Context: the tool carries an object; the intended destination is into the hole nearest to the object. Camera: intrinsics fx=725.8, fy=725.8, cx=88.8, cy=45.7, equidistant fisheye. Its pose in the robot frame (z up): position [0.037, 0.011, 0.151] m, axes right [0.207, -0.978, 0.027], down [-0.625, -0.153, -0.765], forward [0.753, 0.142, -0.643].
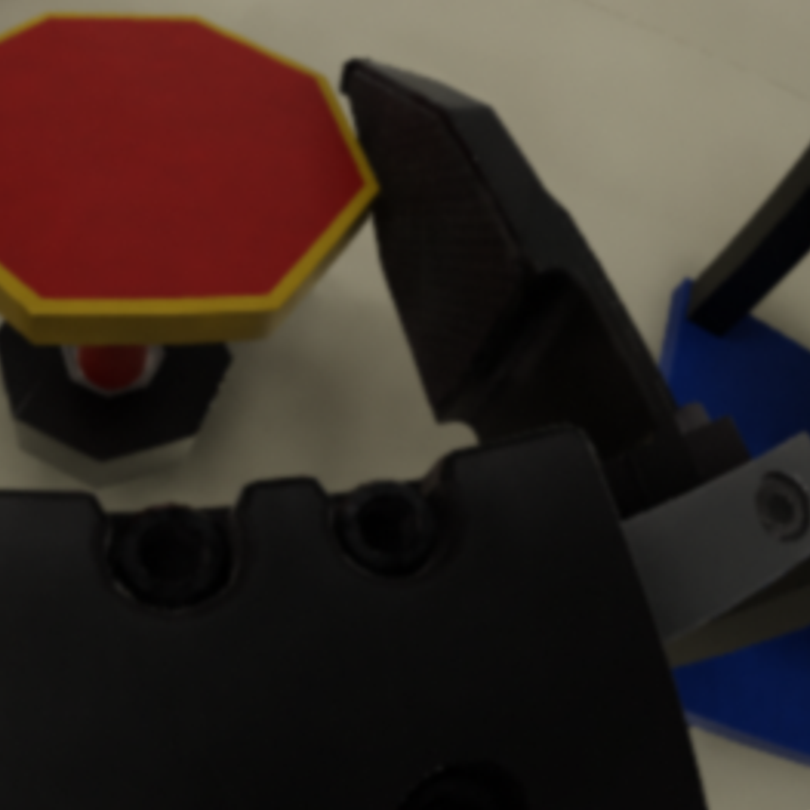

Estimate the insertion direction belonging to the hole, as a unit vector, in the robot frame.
[0.00, 0.00, -1.00]
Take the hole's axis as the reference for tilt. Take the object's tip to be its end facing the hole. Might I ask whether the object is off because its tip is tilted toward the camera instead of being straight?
Yes
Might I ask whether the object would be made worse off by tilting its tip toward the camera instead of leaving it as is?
Yes
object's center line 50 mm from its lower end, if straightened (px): [129, 212]
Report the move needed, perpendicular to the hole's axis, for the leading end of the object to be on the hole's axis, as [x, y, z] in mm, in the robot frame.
[4.6, 0.5, 0.0]
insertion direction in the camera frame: [-0.03, 0.77, 0.64]
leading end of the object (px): [111, 366]
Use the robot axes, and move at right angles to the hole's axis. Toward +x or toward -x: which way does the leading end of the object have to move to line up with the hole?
+x
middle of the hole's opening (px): [112, 349]
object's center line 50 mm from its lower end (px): [131, 176]
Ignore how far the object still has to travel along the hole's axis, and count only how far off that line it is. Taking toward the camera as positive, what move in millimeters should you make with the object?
-5 mm
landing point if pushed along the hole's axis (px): [110, 370]
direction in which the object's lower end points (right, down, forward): [-0.04, 0.85, 0.53]
